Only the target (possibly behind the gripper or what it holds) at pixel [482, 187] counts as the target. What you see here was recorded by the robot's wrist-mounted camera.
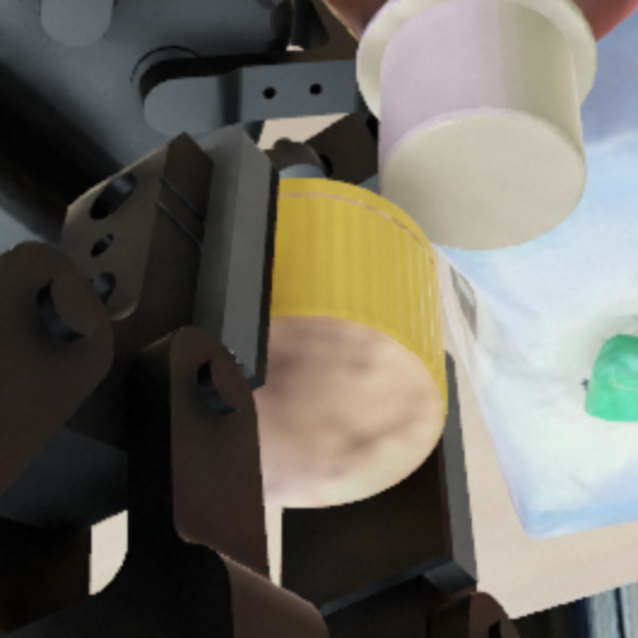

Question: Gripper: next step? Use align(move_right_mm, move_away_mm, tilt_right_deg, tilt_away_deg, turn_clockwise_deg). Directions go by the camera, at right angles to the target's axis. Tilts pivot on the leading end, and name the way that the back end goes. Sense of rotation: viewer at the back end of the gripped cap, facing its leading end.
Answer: align(21.4, -5.1, -2, 10, 0)
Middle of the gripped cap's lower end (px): [305, 282]
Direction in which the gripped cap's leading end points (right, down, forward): [0.00, -0.62, 0.78]
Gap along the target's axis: 10.9 mm
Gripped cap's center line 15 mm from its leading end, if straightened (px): [299, 385]
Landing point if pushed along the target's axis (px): [310, 214]
